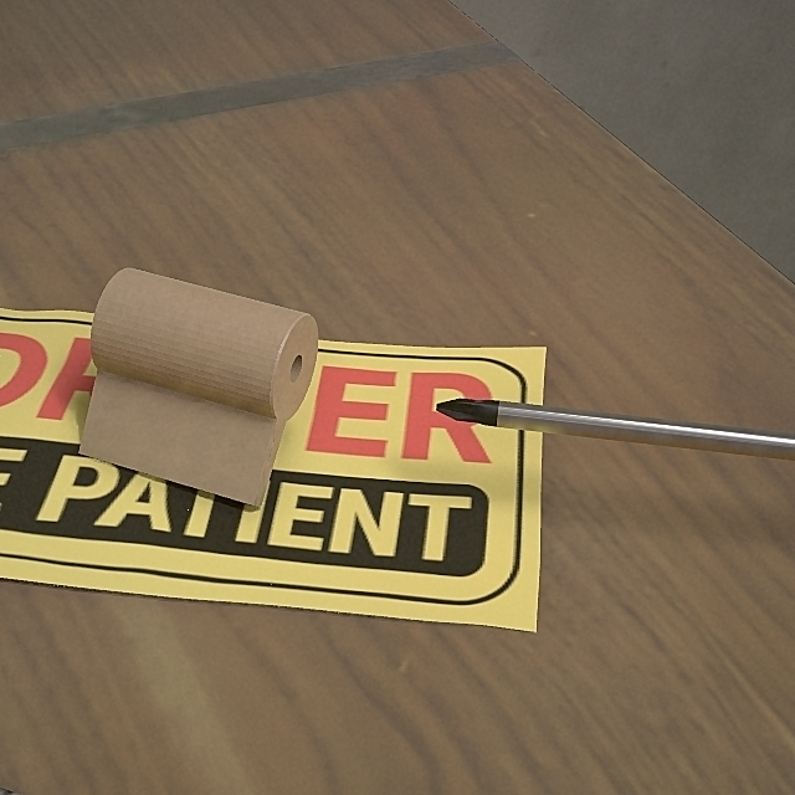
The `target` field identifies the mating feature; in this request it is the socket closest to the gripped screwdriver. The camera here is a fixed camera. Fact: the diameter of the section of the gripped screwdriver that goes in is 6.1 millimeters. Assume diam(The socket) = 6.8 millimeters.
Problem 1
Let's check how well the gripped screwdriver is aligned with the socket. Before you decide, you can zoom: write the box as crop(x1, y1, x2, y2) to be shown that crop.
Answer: crop(220, 220, 590, 590)
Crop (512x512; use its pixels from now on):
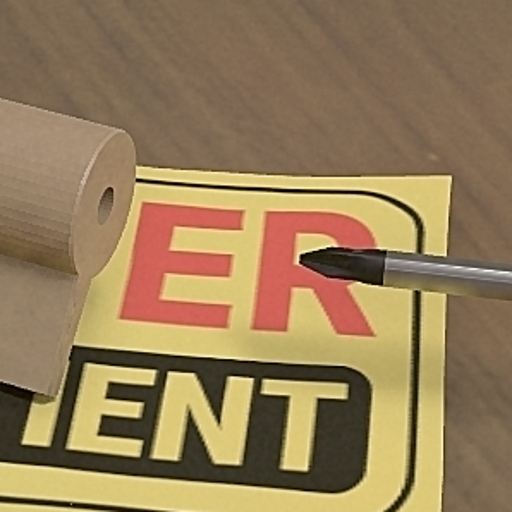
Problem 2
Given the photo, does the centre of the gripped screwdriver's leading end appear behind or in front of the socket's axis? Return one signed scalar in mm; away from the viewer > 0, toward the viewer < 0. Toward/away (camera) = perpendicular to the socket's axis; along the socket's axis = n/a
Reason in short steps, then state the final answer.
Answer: Leading end at (299, 258), socket at (105, 205)
Gap along the axis ≈ 34.7 mm
Pushed straight in, it lands at (104, 206)
Its miss has a component of 0.6 px toward the viewer
Scale that way ≈ 1.99 px/mm
Offset = 0.6 / 1.99 = 0.3 mm
Answer: -0.3
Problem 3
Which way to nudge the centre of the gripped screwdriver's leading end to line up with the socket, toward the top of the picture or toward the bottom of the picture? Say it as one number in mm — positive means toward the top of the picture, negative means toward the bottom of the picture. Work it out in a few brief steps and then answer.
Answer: Leading end at (299, 258), socket at (105, 205)
Gap along the axis ≈ 34.7 mm
Pushed straight in, it lands at (104, 206)
Its miss has a component of 0.3 px toward the bottom of the picture
Scale that way ≈ 5.98 px/mm
Offset = 0.3 / 5.98 = 0.1 mm
Answer: 0.1
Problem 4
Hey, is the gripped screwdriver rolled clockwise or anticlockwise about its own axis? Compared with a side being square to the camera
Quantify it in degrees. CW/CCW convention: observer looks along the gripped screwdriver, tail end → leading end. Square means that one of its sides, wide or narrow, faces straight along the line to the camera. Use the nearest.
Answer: anticlockwise, 9 deg
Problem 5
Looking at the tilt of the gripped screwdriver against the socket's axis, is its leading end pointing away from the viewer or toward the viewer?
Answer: toward
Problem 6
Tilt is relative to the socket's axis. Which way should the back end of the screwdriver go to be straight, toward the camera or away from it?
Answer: Toward the camera, by 10°.
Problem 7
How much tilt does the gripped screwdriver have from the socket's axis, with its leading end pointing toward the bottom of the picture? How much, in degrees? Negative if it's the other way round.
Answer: 9
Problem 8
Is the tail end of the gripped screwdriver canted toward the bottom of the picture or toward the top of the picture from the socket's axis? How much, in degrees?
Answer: up, 9 deg
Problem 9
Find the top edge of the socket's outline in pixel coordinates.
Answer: (110, 186)
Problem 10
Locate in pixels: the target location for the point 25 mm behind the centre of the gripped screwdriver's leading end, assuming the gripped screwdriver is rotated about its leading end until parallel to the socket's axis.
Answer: (446, 298)
